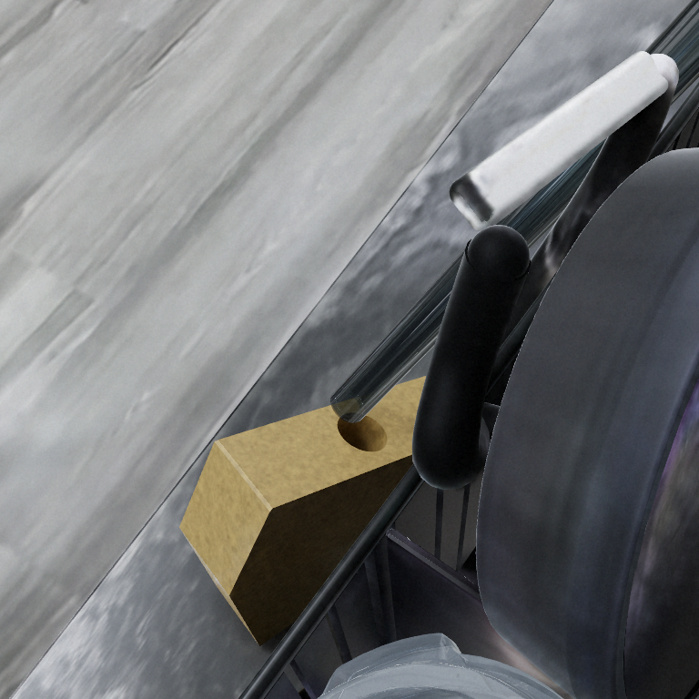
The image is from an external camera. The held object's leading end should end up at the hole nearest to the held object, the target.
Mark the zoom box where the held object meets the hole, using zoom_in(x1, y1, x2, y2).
zoom_in(230, 270, 450, 490)
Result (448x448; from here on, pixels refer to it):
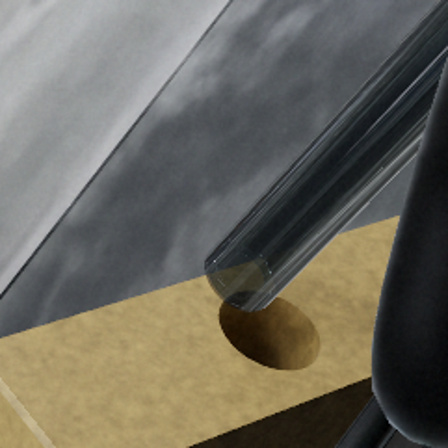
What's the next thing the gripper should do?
Tilt the held object's back end 12 deg to the left and 9 deg away from the viewer, pivoting on its leading end. Move the held object 7 mm to the right and 3 mm toward the viewer. Then slide it straight in.
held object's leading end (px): (239, 277)
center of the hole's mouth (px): (269, 330)
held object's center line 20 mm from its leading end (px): (319, 193)
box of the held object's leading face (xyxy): [204, 243, 274, 311]
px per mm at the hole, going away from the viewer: 4.9
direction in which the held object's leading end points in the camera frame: [-0.48, 0.55, 0.68]
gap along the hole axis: 3 mm
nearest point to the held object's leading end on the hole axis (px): (277, 315)
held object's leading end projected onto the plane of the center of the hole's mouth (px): (232, 291)
